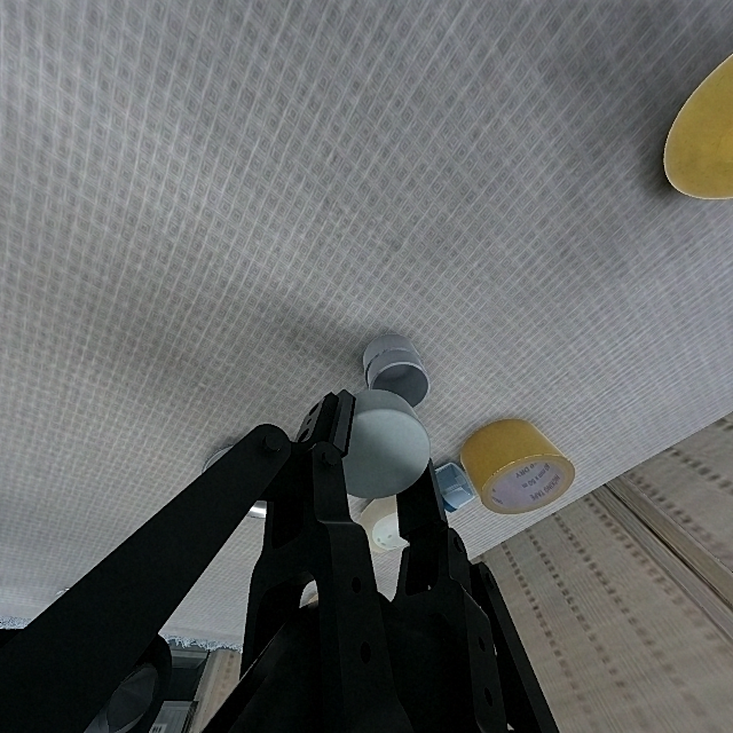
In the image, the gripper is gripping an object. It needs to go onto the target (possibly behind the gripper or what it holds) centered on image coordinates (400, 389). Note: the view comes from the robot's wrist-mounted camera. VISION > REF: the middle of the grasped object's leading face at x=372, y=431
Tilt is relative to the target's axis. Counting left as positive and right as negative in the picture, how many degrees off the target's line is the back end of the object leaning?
-5°
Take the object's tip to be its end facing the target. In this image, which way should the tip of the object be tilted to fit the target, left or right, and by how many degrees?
Right, 5 degrees
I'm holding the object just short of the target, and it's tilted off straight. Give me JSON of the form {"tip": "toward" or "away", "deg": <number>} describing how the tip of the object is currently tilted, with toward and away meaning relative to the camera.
{"tip": "away", "deg": 9}
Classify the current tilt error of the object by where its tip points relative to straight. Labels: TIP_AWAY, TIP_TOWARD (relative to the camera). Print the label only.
TIP_AWAY
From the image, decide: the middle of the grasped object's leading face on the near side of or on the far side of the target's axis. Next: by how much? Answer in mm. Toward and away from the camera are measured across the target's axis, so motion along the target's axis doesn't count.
5 mm to the near side
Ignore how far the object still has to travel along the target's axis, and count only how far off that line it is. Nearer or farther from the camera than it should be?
nearer
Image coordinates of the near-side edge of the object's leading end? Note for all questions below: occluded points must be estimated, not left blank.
x=361, y=391
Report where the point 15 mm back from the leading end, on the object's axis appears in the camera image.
x=376, y=448
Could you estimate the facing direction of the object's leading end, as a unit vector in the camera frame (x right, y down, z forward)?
[-0.12, -0.31, 0.94]
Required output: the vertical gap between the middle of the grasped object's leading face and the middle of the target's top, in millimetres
42
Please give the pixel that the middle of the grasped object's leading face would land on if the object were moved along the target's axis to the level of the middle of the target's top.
x=367, y=390
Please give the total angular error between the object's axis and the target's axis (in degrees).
10
